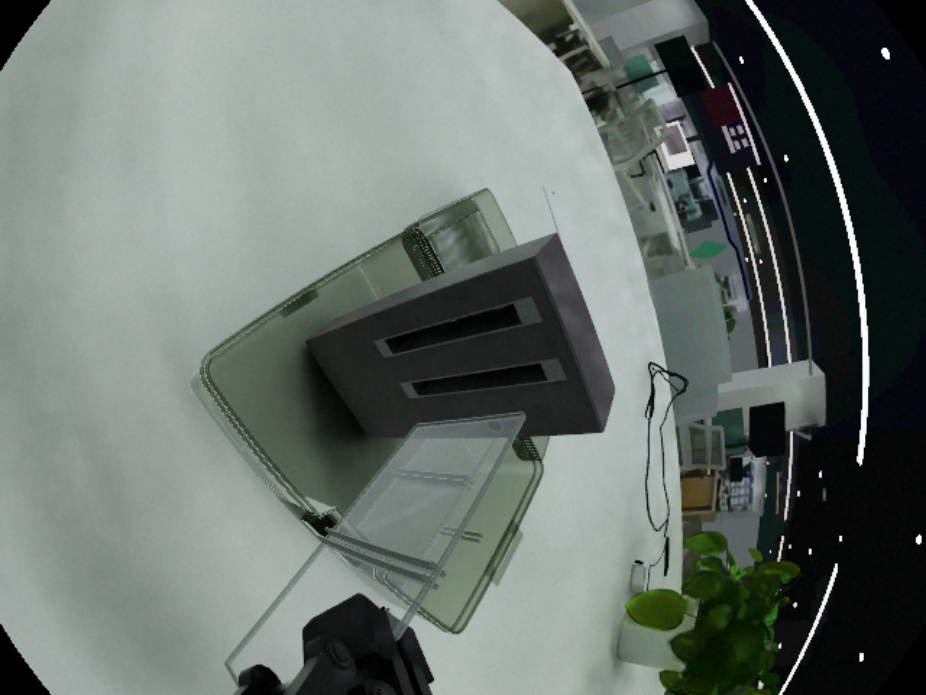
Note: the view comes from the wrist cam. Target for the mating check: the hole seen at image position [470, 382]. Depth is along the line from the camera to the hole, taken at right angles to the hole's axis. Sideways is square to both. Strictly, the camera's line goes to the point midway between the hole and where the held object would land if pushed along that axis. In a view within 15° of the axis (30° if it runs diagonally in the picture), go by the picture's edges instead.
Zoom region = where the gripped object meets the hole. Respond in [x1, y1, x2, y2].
[130, 225, 600, 695]
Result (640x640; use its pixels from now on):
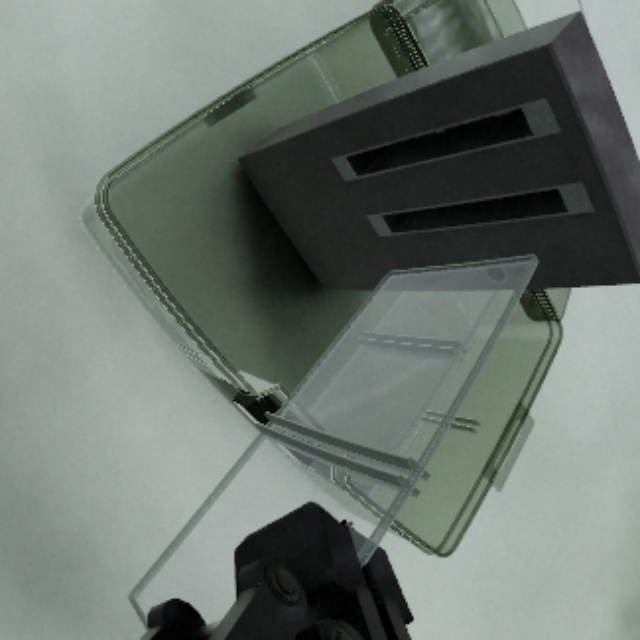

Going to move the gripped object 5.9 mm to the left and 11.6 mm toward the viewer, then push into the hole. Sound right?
No. Turn the gripped object 3° clockwise, as seen from its tail end. Then make that move, and slide it straight in.

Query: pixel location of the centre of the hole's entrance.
x=463, y=214

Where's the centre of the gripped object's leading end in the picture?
x=455, y=266

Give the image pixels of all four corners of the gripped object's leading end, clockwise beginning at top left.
x=388, y=271, x=537, y=254, x=540, y=259, x=391, y=275

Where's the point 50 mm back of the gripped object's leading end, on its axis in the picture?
x=340, y=432

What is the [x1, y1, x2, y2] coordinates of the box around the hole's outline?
[381, 188, 568, 233]

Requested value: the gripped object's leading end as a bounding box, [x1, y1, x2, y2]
[388, 254, 540, 275]

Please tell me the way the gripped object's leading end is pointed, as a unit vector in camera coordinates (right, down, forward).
[0.45, -0.54, 0.71]

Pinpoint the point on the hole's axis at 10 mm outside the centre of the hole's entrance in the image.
x=443, y=241

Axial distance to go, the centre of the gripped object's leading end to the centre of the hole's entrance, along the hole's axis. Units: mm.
5.3 mm

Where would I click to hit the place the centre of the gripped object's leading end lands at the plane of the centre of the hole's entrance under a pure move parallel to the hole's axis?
x=464, y=253

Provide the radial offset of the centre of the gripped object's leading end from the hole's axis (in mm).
13.0 mm
